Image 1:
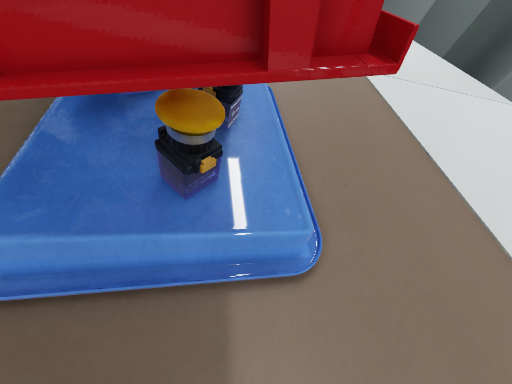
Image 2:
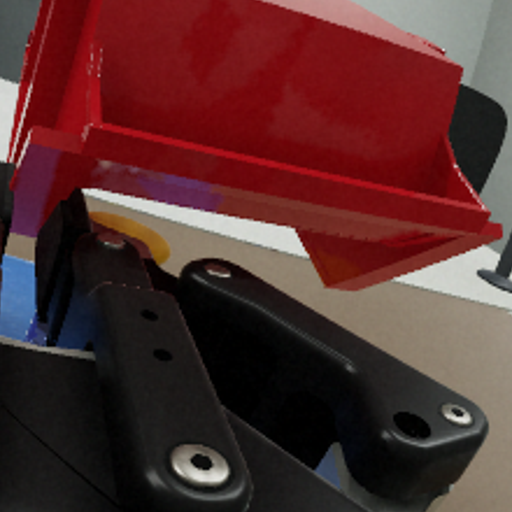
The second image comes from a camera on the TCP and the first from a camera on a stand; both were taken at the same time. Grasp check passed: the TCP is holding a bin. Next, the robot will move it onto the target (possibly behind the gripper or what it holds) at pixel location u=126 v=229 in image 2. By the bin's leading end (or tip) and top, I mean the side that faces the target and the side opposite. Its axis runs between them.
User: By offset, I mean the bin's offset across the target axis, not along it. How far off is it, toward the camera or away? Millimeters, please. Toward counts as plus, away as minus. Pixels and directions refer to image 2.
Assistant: +3.3 mm

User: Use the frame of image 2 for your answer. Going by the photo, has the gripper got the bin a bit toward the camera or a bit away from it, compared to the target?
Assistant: A bit toward the camera, 3.3 mm.

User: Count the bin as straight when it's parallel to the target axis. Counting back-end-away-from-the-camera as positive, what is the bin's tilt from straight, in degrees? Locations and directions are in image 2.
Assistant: -14 degrees

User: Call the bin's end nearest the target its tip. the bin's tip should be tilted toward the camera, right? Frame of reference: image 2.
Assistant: yes
